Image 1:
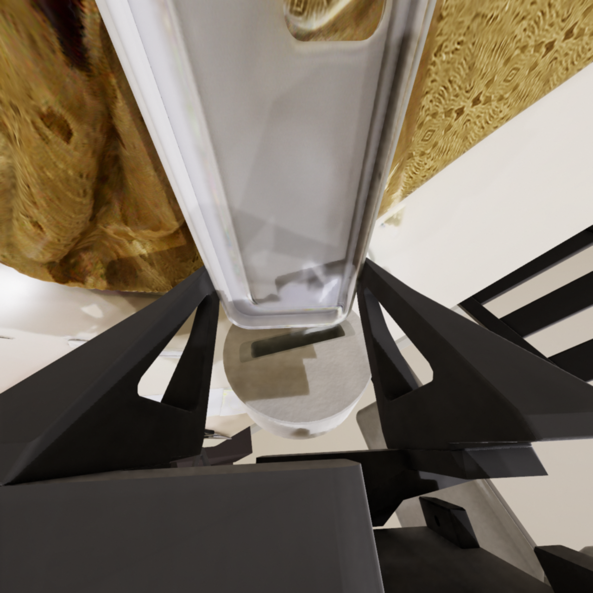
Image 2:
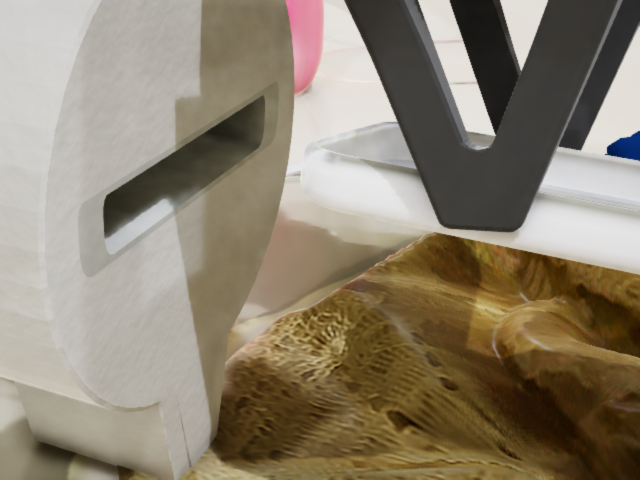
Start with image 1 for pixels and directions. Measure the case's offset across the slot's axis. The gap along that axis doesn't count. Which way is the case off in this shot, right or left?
It's off to the left.
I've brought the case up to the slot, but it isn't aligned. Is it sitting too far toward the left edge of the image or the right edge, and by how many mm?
The left edge, 6.0 mm
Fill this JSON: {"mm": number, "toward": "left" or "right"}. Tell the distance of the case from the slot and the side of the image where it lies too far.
{"mm": 6.0, "toward": "left"}
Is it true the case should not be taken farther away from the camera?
No
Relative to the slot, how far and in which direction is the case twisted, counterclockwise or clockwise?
It's twisted 13° clockwise.
